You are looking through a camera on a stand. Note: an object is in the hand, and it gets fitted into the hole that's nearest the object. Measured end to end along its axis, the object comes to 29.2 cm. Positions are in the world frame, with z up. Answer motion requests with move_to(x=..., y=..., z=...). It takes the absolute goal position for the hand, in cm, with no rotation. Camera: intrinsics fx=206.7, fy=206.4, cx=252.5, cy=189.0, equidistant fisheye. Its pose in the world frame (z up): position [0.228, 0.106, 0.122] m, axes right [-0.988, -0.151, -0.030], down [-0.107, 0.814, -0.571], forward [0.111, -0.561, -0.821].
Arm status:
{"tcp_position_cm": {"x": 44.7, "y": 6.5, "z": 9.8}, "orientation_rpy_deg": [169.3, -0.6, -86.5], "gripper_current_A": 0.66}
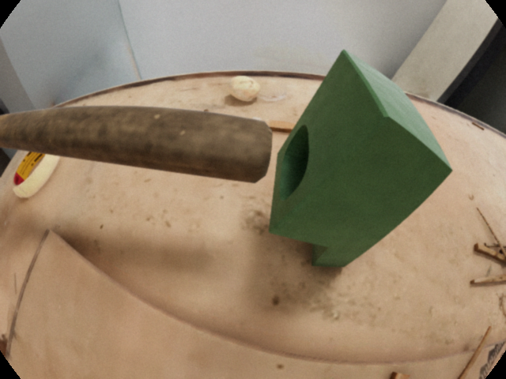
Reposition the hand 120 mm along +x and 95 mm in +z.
move_to(x=56.7, y=6.5, z=19.3)
